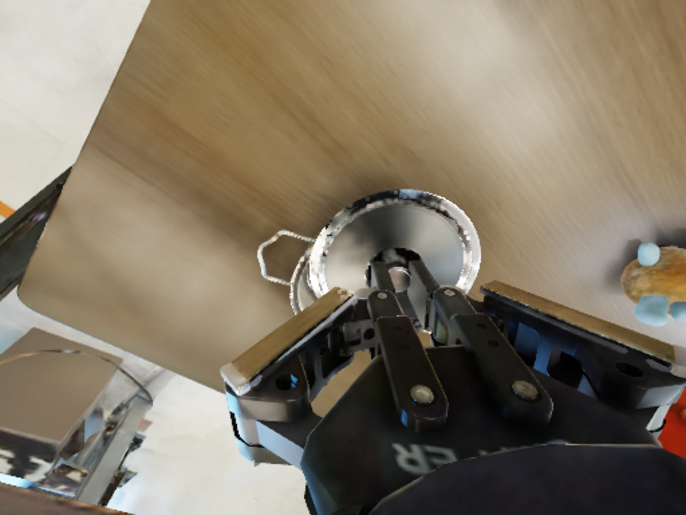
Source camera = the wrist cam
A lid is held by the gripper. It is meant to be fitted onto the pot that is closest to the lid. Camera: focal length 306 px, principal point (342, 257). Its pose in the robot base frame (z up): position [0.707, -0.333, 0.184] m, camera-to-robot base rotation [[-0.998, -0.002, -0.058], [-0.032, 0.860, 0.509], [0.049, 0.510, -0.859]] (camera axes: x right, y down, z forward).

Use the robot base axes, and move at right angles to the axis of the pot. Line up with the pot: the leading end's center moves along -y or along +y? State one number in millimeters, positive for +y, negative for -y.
22.2
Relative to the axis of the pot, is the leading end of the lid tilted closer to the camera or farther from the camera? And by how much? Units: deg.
0 degrees
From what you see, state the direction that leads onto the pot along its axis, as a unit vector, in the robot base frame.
[0.00, 0.00, -1.00]
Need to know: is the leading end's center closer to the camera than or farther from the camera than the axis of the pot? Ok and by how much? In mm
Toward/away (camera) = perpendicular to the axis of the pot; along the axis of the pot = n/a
17.5 mm closer
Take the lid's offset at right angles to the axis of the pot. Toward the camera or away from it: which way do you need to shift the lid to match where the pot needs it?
Away
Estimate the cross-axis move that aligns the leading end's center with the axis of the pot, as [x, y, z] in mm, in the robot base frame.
[12.2, 22.2, 0.0]
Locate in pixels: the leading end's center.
(393, 269)
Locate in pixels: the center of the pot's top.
(369, 295)
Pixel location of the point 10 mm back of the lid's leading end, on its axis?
(396, 279)
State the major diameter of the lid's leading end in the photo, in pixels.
168
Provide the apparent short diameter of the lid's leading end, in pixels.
137
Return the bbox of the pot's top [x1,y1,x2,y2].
[289, 223, 448, 351]
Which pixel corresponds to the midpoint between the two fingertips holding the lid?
(395, 277)
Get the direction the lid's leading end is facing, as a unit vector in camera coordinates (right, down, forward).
[-0.03, -0.52, 0.85]
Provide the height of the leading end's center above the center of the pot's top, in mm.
4.2
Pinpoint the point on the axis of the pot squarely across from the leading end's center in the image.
(370, 299)
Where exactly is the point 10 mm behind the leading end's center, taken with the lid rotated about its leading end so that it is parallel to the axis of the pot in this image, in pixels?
(397, 279)
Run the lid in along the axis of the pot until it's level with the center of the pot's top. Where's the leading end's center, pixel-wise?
(392, 265)
